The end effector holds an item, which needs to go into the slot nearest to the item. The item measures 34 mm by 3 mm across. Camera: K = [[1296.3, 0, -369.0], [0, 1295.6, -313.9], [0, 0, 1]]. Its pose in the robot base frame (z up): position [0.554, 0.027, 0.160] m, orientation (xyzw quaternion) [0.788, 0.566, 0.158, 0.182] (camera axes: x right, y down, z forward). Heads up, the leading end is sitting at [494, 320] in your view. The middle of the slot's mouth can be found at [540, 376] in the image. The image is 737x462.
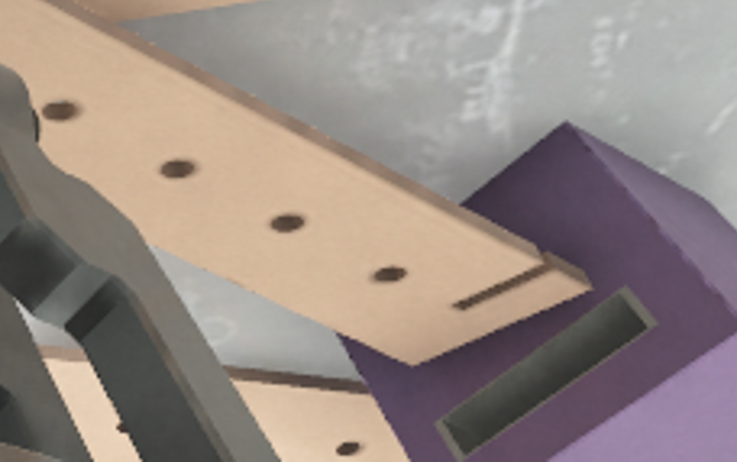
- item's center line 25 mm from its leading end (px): [395, 270]
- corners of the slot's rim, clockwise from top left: [441, 419], [619, 292], [648, 328], [464, 456]
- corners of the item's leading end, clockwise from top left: [405, 349], [583, 270], [593, 288], [412, 366]
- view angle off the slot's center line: 33°
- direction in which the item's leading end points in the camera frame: [0.84, 0.46, 0.28]
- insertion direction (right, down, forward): [0.85, 0.45, 0.28]
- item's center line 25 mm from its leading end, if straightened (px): [394, 271]
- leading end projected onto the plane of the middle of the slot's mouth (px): [509, 327]
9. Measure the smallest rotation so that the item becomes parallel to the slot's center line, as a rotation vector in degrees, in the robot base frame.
[0, 0, 0]
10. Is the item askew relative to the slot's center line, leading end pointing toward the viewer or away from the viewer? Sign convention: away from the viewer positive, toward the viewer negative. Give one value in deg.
0
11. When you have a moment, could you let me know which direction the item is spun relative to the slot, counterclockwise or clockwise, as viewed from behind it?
Clockwise
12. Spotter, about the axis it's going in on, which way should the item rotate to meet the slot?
Counterclockwise
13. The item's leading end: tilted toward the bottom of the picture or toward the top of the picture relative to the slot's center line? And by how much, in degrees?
0°
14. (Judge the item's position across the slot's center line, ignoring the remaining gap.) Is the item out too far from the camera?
Yes
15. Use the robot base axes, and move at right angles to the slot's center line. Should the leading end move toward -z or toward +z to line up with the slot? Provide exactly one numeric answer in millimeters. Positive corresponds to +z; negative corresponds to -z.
+9
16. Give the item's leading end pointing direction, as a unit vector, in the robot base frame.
[0.77, 0.63, 0.00]
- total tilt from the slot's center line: 0°
